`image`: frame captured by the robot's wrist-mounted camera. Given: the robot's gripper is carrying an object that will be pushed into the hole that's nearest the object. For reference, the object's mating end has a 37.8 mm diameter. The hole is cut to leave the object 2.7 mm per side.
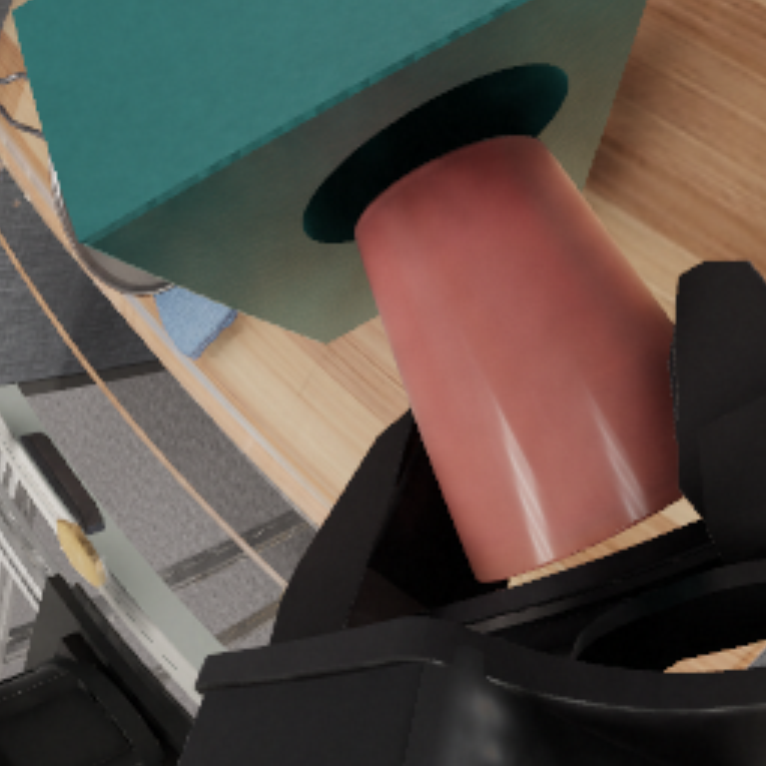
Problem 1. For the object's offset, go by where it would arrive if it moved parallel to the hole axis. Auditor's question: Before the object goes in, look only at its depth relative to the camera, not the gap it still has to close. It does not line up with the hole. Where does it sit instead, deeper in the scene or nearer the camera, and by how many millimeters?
Deeper in the scene, 10.3 mm
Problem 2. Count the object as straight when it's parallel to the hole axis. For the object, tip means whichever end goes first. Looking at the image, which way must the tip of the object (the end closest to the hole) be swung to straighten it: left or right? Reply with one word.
left
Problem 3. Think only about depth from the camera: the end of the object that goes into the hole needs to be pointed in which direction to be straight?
Toward the camera
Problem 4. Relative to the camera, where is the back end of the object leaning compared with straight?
Toward the camera
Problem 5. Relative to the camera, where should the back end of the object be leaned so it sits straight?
Away from the camera
